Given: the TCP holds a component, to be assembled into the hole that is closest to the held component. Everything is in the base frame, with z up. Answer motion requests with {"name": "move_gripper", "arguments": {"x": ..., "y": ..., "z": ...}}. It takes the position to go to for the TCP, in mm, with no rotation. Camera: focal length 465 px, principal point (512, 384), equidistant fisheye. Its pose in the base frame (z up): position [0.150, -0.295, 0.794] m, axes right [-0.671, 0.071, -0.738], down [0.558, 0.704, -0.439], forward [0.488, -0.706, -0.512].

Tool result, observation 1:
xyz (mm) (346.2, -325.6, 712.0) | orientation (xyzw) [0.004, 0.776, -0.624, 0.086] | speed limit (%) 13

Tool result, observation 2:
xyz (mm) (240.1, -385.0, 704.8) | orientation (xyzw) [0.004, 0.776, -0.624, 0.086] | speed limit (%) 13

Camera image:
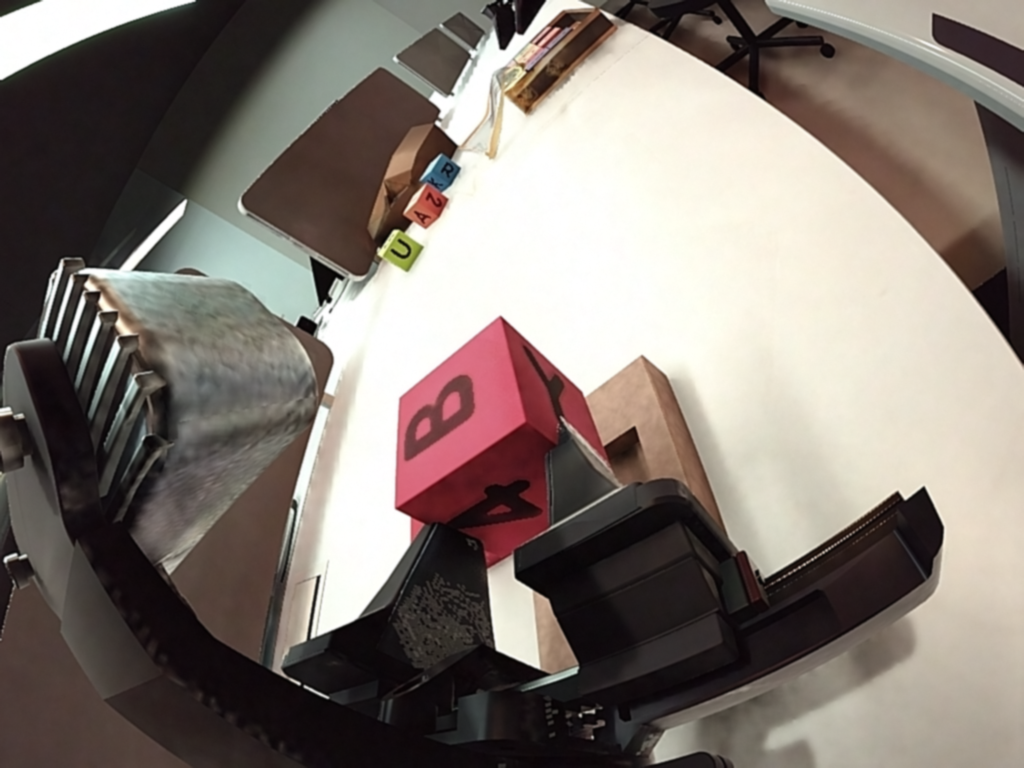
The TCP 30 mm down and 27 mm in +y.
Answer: {"name": "move_gripper", "arguments": {"x": 240.1, "y": -358.0, "z": 674.8}}
